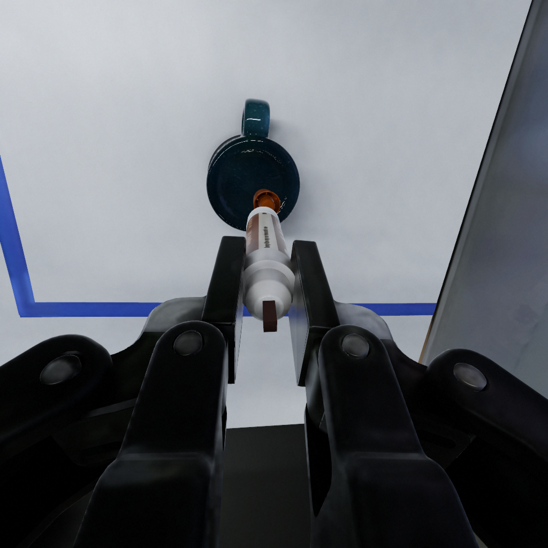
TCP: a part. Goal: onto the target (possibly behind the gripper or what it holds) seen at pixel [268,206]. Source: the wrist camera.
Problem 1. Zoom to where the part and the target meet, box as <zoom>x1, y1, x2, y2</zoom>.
<zoom>200, 150, 300, 250</zoom>
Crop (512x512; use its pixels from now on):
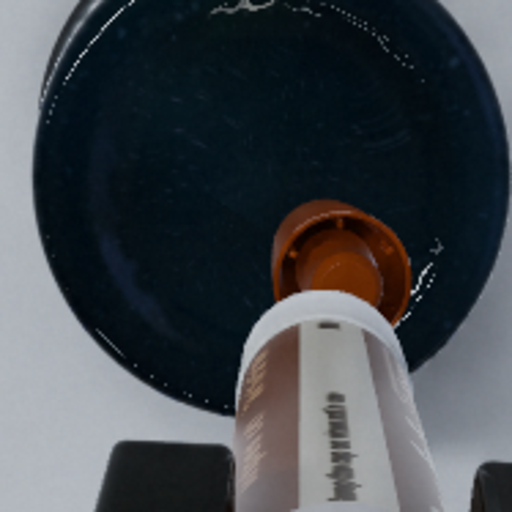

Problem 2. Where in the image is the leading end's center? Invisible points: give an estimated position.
[322, 371]

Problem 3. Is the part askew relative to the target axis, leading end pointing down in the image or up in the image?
down

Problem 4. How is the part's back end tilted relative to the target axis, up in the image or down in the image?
up

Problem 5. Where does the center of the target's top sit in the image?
[348, 290]

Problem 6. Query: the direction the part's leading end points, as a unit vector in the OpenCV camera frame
[-0.05, -0.36, 0.93]

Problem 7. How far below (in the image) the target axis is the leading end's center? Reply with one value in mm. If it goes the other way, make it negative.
4

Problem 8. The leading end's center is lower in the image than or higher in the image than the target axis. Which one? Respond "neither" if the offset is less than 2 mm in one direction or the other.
lower

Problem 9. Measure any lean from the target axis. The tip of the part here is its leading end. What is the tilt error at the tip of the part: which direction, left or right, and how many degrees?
Right, 5°

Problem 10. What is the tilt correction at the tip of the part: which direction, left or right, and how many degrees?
Left, 5°

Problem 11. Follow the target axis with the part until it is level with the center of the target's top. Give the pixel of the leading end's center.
[299, 321]

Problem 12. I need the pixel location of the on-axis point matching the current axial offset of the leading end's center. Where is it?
[378, 336]

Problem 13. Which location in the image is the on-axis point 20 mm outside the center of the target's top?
[369, 323]

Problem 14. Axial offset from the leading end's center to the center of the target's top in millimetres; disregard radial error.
Can't tell exactly from nearly end-on: probably 16 to 37 mm. A look from the side would help.
